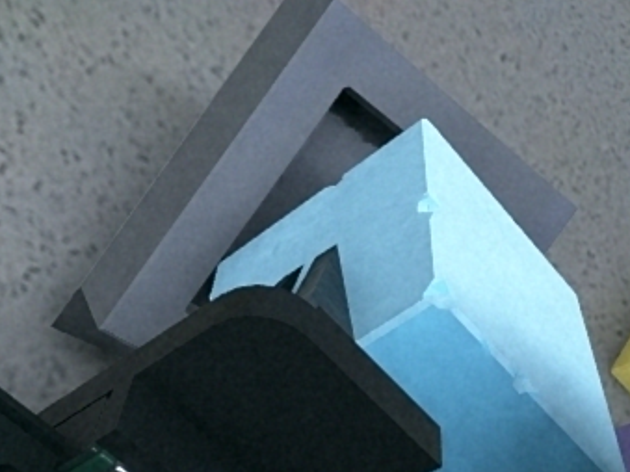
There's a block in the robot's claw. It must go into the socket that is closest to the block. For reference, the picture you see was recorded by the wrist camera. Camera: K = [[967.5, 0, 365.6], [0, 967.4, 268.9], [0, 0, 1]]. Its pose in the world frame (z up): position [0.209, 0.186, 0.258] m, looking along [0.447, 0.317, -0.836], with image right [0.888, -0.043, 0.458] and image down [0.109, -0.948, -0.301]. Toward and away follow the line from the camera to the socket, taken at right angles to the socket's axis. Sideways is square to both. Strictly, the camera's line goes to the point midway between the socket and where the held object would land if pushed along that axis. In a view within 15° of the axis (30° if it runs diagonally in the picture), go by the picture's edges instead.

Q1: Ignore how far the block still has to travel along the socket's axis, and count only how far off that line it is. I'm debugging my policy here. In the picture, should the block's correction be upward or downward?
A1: Downward

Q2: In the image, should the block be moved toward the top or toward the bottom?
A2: Bottom

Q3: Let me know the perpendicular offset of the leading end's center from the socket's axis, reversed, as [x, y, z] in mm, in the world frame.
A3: [-0.8, -2.1, -1.6]

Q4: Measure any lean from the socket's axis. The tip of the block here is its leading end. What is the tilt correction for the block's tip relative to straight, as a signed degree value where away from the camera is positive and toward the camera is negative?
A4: -7.8°

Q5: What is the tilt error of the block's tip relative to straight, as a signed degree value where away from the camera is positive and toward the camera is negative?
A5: +7.8°

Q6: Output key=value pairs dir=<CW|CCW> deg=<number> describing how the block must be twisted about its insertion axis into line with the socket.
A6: dir=CCW deg=8.6

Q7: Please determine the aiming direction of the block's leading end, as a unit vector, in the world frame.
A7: [0.32, 0.80, -0.51]

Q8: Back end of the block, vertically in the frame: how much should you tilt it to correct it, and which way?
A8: 26.4°, up

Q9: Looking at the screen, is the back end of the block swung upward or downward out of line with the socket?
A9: downward
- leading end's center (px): [397, 279]
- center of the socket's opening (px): [362, 265]
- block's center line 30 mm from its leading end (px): [400, 370]
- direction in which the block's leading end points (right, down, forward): [0.01, -0.57, 0.82]
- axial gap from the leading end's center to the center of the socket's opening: 16 mm
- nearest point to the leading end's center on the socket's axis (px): [391, 290]
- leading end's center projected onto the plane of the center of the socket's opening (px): [367, 255]
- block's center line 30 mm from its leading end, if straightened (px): [465, 332]
